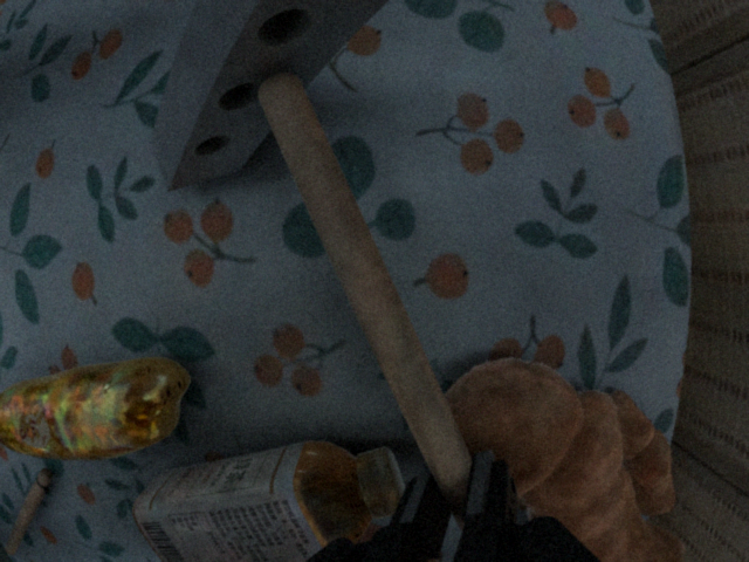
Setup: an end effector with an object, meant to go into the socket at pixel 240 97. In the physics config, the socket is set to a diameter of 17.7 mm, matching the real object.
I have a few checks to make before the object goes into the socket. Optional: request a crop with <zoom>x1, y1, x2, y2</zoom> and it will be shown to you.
<zoom>140, 0, 350, 210</zoom>
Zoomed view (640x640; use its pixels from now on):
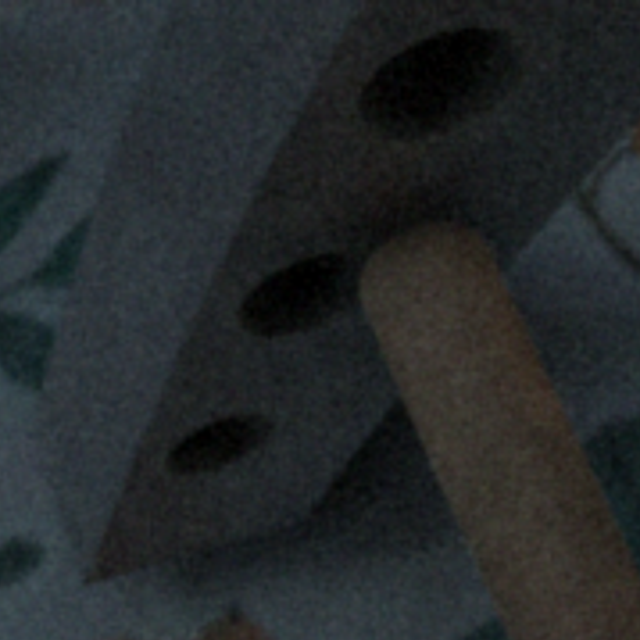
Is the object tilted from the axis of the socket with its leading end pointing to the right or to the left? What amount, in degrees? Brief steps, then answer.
Leading end at [410, 244]
30 mm back along its center line: [505, 453]
If it were straight, that would be at [503, 455]
The difference has a component of 2.3 px to the right
At about 8.86 px/mm, that's 2.3 / 8.86 = 0.3 mm
Its tail end leans asin(0.3 / 30) = 1° that way, so its leading end points to the left
Answer: left, 1°
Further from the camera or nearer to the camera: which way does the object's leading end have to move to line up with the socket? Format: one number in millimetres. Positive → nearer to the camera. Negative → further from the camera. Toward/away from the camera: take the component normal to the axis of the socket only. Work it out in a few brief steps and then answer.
Leading end at [410, 244], socket at [304, 296]
Gap along the axis ≈ 1.1 mm
Pushed straight in, it lands at [407, 237]
Its miss has a component of 12.8 px nearer to the camera
Scale that way ≈ 3.7 px/mm
Offset = 12.8 / 3.7 = 3.5 mm
Answer: -3.5
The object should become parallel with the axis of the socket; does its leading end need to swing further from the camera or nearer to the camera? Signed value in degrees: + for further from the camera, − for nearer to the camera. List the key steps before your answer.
Leading end at [410, 244]
30 mm back along its center line: [505, 453]
If it were straight, that would be at [503, 455]
The difference has a component of 1.7 px nearer to the camera
At about 2.55 px/mm, that's 1.7 / 2.55 = 0.7 mm
Its tail end leans asin(0.7 / 30) = 1° that way, so its leading end points further from the camera
Answer: -1
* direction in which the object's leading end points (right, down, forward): [-0.42, -0.91, -0.07]
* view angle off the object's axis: 61°
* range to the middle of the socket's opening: 15.2 cm
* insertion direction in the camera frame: [-0.41, -0.91, -0.09]
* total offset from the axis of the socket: 14.5 mm
